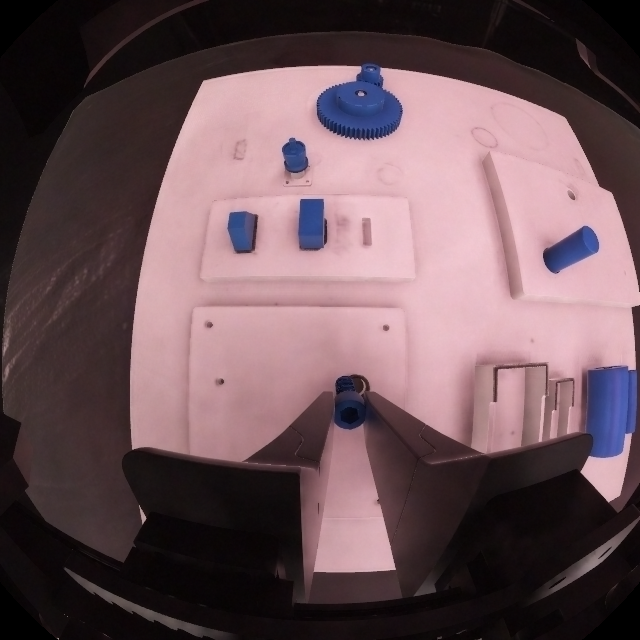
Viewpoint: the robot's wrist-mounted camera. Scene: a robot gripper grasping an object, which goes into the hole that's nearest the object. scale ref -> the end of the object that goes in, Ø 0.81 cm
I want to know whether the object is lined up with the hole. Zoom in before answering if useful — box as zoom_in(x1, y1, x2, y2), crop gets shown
zoom_in(300, 330, 400, 430)
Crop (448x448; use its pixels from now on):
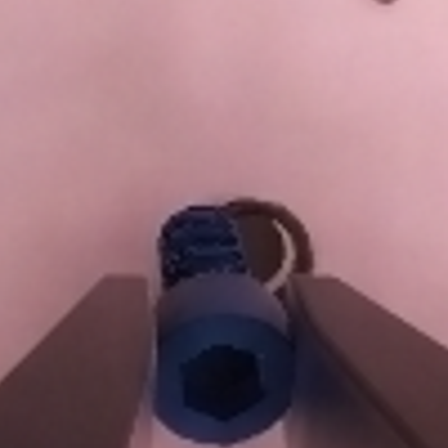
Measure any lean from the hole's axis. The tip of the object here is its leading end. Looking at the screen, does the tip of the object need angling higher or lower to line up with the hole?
Lower
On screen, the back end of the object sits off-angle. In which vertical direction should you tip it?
Up
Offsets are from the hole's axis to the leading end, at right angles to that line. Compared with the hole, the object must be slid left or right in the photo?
Right
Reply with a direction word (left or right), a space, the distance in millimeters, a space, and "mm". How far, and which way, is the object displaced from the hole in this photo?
left 6 mm
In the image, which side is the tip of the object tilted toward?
Left
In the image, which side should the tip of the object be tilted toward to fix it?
Right
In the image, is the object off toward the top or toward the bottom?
Top
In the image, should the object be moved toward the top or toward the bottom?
Bottom
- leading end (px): (198, 239)
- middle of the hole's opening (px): (253, 256)
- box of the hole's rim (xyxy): [212, 215, 294, 297]
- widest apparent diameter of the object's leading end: 83 px
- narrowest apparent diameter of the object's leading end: 73 px
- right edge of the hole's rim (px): (294, 255)
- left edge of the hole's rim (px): (211, 257)
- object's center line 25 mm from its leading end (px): (219, 364)
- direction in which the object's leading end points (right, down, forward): [0.01, -0.20, 0.98]
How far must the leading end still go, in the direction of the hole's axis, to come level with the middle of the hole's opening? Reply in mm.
Hard to tell from nearly end-on: about 4 to 19 mm. A side view would settle it.
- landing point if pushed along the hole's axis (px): (194, 234)
